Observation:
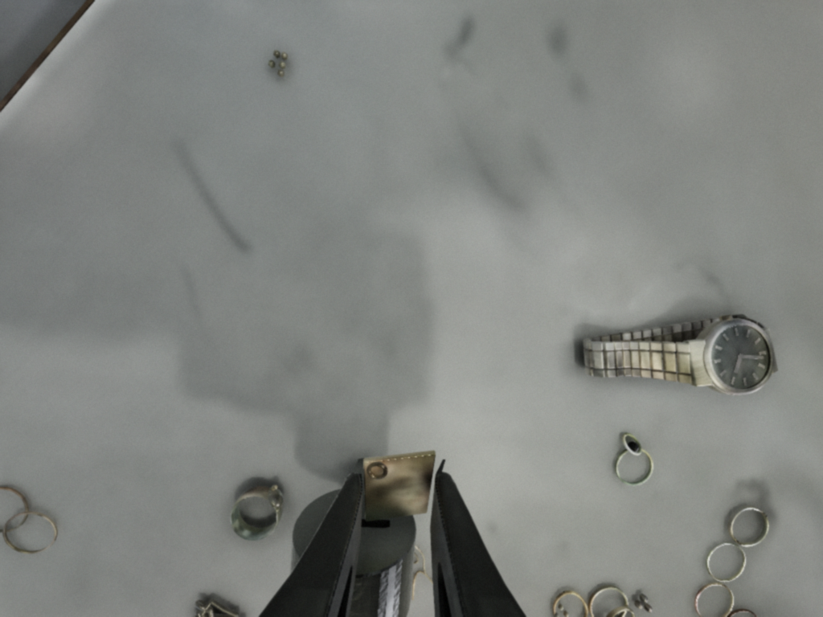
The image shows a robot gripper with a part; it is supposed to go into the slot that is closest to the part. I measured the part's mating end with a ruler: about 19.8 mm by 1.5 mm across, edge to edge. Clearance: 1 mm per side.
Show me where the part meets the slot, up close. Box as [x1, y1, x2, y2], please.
[270, 367, 520, 617]
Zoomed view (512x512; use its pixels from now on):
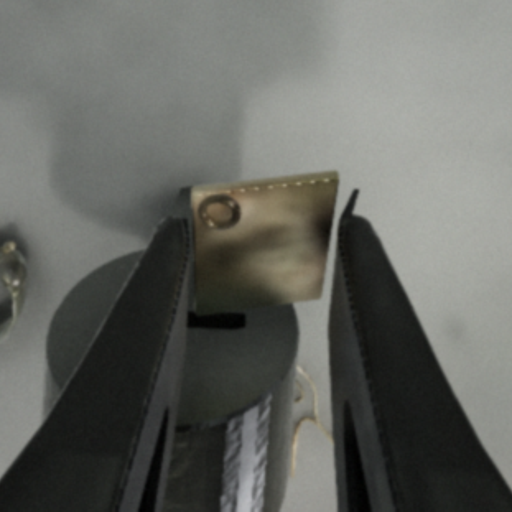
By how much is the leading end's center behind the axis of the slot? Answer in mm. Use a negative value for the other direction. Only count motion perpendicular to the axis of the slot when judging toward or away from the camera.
-6
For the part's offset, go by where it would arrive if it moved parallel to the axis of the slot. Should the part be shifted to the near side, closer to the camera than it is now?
No
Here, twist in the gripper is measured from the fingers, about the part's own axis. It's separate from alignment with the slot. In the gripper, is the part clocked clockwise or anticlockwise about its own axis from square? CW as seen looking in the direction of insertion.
Anticlockwise
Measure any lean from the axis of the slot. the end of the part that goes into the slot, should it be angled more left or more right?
left
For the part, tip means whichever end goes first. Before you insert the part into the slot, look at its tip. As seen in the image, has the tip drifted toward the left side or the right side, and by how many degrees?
The right side, 5 degrees
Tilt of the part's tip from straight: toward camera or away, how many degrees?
Away, 28°
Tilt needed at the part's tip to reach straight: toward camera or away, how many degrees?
Toward, 28°
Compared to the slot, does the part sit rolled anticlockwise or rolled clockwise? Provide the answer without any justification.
Anticlockwise
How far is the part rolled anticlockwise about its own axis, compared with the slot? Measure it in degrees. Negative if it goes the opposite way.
+7
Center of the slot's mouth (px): (177,319)
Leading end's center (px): (259,304)
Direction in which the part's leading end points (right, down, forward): [-0.01, 0.86, 0.52]
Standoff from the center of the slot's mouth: 7 mm
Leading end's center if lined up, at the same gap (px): (180,274)
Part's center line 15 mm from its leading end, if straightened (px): (266,207)
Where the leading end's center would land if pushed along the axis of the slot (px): (255,351)
